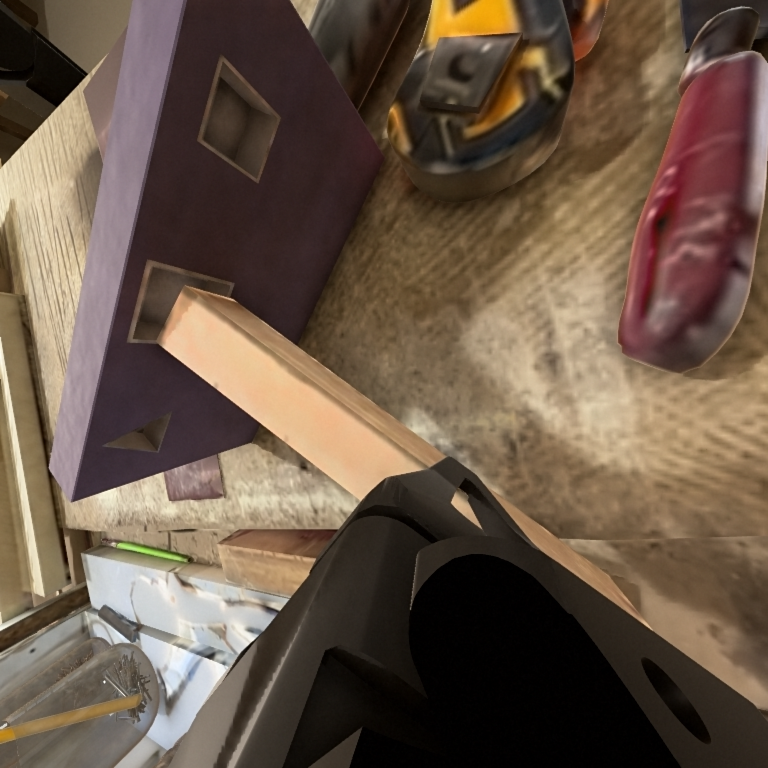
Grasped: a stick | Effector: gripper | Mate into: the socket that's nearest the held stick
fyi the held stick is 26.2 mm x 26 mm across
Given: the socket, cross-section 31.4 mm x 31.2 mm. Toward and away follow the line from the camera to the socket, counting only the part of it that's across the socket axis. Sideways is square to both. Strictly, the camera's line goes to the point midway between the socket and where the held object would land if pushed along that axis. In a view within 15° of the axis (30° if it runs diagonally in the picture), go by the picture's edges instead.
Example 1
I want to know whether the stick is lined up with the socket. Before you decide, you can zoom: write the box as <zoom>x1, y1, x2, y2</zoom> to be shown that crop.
<zoom>80, 190, 420, 530</zoom>
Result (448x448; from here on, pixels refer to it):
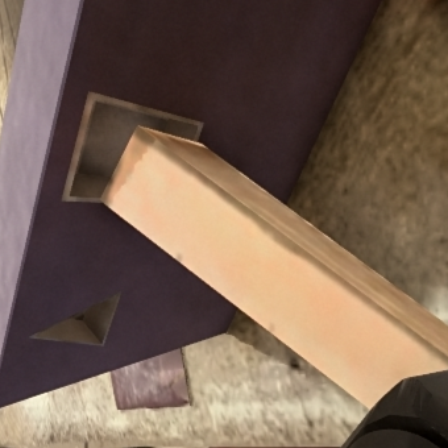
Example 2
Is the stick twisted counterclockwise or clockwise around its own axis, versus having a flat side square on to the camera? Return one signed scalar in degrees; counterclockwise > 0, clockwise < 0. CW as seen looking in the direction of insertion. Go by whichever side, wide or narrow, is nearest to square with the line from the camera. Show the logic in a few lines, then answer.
Across its leading end, its midline runs from (138, 202) to (173, 135)
Square to the camera, that would run from (125, 198) to (183, 141)
So it's rolled about 23° counterclockwise
Answer: +23
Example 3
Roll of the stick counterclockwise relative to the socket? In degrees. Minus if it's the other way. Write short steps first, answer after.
Across its leading end, its midline runs from (138, 202) to (173, 135)
Matched to the socket, that would run from (142, 202) to (168, 134)
So it's rolled about 8° clockwise
Answer: -8
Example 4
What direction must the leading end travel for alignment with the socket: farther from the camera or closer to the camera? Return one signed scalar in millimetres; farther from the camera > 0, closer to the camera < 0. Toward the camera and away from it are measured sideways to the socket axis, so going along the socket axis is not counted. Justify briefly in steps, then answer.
Leading end at (155, 169), socket at (139, 158)
Gap along the axis ≈ 4.7 mm
Pushed straight in, it lands at (147, 162)
Its miss has a component of 8.2 px farther from the camera
Scale that way ≈ 2.87 px/mm
Offset = 8.2 / 2.87 = 2.9 mm
Answer: -2.9
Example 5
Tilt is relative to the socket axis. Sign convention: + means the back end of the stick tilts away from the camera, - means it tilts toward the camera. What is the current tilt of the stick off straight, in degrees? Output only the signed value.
+11
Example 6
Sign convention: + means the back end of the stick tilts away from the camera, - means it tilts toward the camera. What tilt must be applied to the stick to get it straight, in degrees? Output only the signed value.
-11
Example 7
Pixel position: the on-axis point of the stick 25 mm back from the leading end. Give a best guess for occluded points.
(212, 212)
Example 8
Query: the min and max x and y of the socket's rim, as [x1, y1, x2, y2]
[69, 98, 198, 201]
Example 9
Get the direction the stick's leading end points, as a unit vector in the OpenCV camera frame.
[-0.81, -0.59, 0.08]
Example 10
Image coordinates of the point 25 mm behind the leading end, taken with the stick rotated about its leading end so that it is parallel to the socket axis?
(201, 209)
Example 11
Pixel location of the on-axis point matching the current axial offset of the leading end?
(147, 165)
